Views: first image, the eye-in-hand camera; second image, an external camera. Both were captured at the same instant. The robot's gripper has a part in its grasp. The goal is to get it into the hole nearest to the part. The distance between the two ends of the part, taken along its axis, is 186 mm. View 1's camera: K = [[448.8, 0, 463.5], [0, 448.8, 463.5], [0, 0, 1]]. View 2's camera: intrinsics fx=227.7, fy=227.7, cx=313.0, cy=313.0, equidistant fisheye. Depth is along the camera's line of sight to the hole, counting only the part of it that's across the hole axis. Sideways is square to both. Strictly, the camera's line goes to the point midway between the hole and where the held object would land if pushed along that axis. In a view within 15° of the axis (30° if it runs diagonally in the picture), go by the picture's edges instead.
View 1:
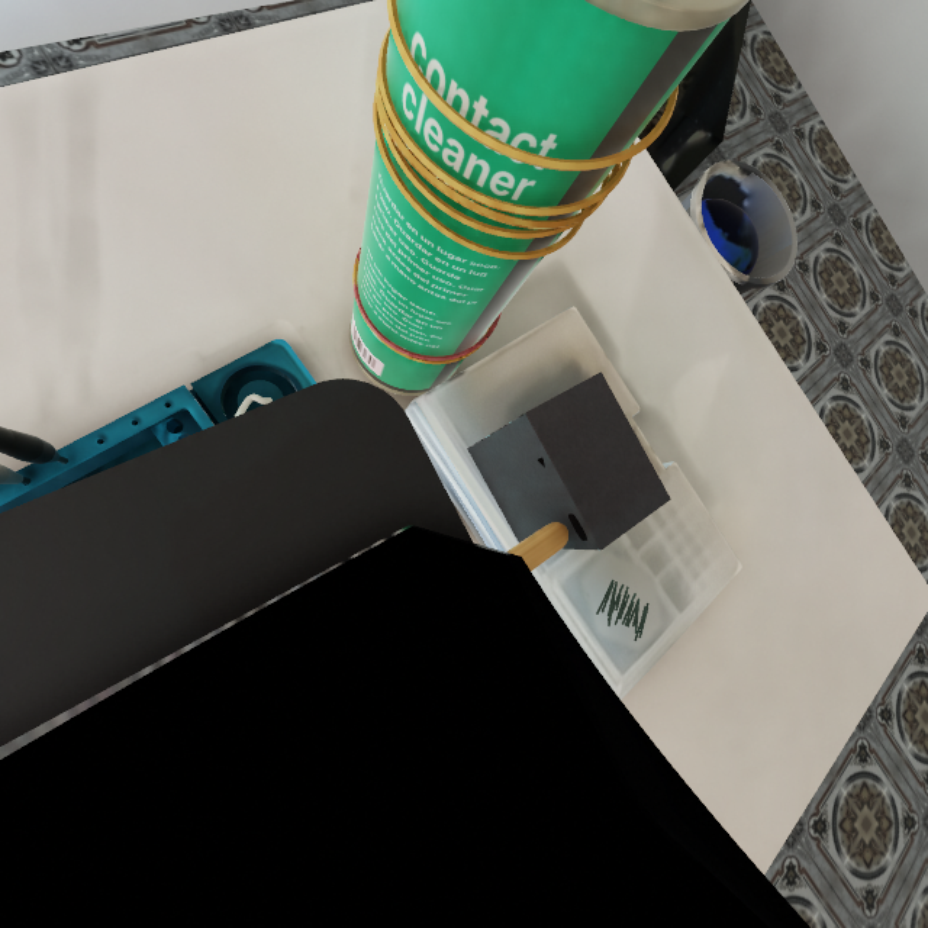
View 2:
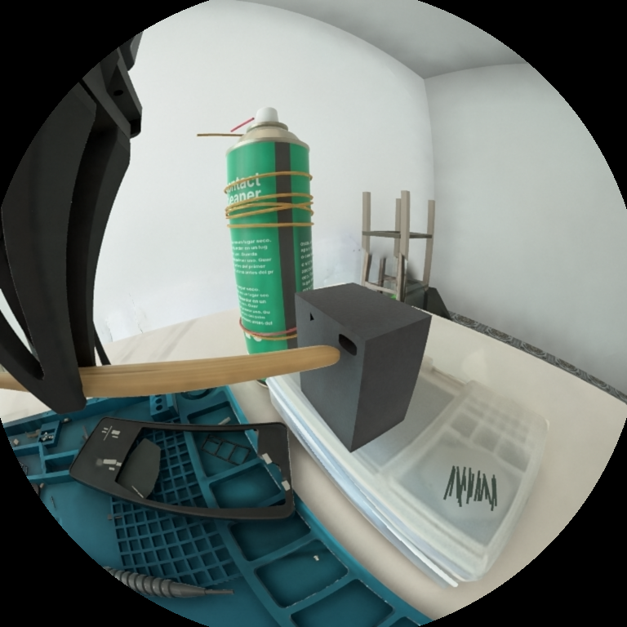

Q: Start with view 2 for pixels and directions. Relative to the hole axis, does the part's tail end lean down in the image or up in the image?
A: Up

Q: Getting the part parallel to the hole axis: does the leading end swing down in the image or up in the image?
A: Up

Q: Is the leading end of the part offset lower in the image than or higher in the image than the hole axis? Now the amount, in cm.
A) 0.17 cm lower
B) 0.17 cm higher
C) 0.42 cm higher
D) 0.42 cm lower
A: A

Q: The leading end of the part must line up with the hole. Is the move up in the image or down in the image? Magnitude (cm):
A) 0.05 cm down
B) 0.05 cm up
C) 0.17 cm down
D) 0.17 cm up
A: D

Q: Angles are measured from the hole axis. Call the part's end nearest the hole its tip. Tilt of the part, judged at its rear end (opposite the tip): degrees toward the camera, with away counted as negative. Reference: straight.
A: 4°

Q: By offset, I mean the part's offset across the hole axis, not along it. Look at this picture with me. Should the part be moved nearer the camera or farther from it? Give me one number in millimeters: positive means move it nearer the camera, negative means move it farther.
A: +3.0 mm

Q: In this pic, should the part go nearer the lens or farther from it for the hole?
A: Nearer

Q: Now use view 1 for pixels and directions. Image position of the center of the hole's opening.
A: (577, 527)

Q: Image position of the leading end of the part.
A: (565, 528)

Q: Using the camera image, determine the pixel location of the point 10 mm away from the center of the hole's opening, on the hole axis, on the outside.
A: (557, 541)

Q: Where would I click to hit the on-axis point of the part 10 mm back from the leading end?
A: (546, 542)

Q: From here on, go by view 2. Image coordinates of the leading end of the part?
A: (337, 352)

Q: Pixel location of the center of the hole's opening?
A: (347, 344)

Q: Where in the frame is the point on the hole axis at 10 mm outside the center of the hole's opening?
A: (323, 352)

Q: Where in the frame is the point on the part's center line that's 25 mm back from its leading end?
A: (271, 363)

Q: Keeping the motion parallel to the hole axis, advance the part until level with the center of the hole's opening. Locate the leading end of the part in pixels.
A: (344, 350)

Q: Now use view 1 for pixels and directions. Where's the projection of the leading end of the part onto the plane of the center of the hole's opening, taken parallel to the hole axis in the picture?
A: (571, 524)

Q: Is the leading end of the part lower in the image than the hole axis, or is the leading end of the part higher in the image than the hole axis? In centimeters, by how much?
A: 0.21 cm higher

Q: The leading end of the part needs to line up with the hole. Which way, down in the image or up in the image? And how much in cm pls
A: 0.21 cm down
